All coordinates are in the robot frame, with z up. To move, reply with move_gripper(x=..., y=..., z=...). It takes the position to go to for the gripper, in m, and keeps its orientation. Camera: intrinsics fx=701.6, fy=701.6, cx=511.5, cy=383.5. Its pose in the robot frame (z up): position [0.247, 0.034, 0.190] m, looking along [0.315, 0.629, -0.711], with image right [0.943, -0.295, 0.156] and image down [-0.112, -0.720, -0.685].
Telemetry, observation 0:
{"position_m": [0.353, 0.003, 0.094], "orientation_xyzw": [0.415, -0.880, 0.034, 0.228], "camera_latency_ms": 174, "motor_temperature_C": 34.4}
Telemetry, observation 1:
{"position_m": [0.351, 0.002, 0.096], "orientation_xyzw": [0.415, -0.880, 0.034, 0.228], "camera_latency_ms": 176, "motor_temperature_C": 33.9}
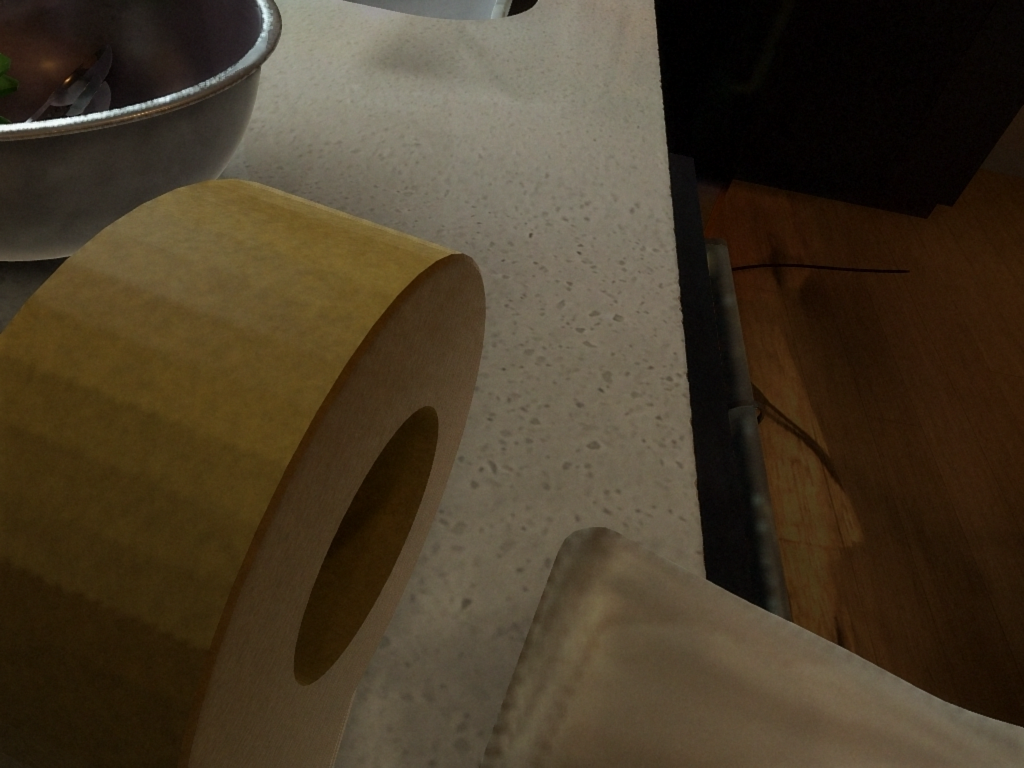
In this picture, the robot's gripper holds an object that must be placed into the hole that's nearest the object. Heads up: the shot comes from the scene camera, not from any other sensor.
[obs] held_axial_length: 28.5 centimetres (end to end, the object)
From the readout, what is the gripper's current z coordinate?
0.096 m
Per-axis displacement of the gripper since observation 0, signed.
[-0.002, -0.001, 0.002]
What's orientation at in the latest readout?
[0.415, -0.880, 0.034, 0.228]
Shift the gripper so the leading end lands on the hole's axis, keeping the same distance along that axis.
move_gripper(x=0.362, y=0.016, z=0.083)
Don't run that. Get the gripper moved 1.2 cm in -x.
move_gripper(x=0.339, y=0.002, z=0.096)
